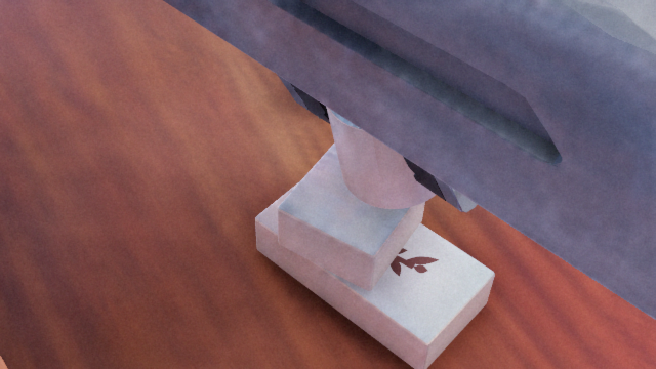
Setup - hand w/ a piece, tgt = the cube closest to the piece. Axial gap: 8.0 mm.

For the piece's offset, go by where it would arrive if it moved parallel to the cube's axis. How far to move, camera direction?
5 mm toward the camera.
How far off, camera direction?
5 mm too far from the camera.
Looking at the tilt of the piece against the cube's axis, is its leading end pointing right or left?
Right
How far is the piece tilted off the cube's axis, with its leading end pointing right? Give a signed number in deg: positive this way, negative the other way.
10
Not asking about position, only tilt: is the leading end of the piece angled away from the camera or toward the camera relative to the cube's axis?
Away
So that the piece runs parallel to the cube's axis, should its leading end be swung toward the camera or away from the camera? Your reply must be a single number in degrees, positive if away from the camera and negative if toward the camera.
-5
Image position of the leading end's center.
(397,164)
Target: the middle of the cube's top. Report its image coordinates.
(353,195)
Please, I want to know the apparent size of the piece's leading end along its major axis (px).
112 px
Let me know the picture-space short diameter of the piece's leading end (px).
86 px
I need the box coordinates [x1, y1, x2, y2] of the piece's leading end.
[342, 122, 453, 210]
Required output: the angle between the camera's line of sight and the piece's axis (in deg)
39°
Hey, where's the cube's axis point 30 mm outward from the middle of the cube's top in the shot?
(360,112)
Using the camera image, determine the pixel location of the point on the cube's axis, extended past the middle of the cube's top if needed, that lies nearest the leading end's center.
(355,175)
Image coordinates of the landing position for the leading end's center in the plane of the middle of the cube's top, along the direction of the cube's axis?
(394,185)
